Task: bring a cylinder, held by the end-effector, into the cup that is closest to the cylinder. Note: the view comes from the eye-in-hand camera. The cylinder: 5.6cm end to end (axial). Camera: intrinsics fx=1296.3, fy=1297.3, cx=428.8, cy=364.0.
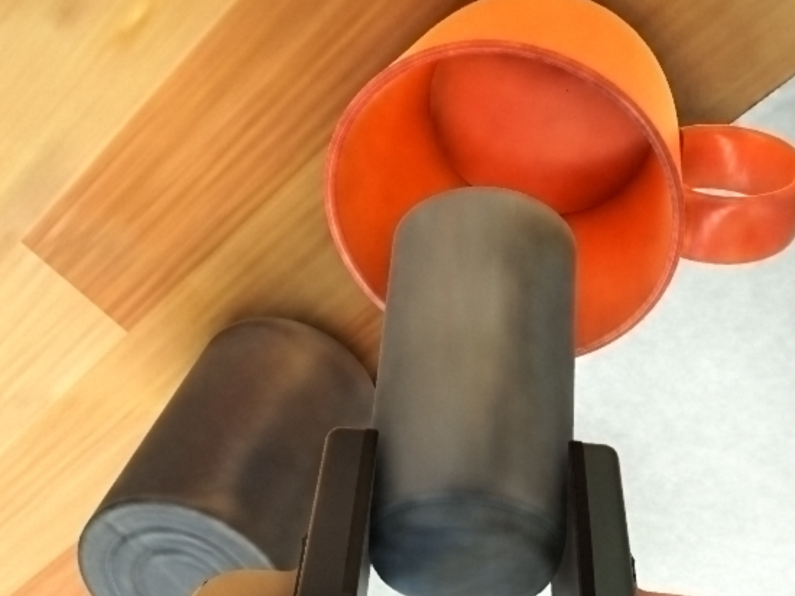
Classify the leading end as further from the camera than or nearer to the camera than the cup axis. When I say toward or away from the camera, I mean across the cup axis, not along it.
further
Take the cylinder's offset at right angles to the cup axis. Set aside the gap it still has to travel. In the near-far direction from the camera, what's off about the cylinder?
It's too far from the camera.
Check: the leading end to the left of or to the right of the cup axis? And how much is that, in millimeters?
0 mm
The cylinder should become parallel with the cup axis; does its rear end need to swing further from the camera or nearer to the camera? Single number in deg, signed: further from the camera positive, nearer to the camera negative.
-14.1
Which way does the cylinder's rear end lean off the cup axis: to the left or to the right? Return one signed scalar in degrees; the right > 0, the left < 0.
13.9
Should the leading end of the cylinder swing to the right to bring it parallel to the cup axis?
yes
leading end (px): (484, 247)
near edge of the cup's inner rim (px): (559, 68)
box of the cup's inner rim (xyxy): [334, 54, 671, 358]
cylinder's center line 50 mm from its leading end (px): (464, 536)
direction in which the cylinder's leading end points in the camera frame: [0.08, -0.81, 0.59]
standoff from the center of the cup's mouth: 9 mm
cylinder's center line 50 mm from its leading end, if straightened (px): (399, 454)
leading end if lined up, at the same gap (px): (486, 245)
